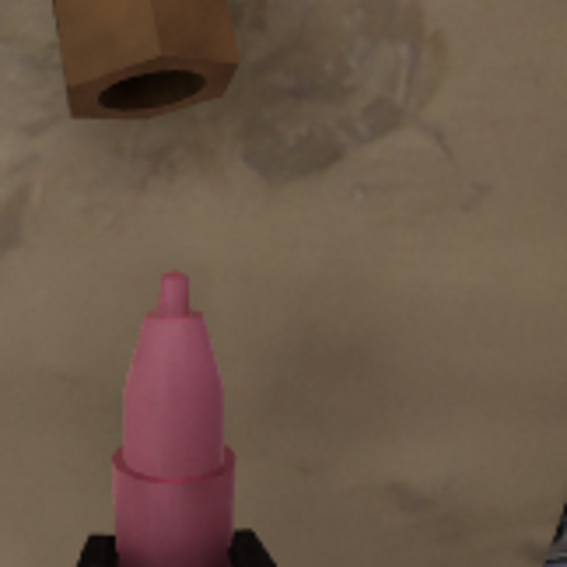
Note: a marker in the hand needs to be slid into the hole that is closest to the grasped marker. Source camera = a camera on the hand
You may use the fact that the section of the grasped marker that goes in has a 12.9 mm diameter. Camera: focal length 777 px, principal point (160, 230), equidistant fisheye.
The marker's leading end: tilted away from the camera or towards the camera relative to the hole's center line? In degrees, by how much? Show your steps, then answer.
If it were straight, the marker would be seen about 84° from end-on
It's seen about 100° from end-on
Its rear end leans 100 - 84 = 16° away from the camera, so its leading end points towards the camera
=> towards, 16°

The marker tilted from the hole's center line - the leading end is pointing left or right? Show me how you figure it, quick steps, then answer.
Leading end at (174, 269)
30 mm back along its center line: (174, 452)
If it were straight, that would be at (209, 462)
The difference has a component of 34.3 px left
At about 6.39 px/mm, that's 34.3 / 6.39 = 5.4 mm
Its rear end leans asin(5.4 / 30) = 10° that way, so its leading end points right
=> right

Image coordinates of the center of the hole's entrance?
(152, 91)

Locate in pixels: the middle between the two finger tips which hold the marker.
(172, 523)

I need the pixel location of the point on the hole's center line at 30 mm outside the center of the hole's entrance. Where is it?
(187, 280)

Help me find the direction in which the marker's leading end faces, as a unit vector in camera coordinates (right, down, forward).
[0.00, -0.99, -0.12]

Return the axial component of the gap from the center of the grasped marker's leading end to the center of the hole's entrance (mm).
27.8 mm

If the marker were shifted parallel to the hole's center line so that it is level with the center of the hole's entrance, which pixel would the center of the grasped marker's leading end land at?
(142, 98)
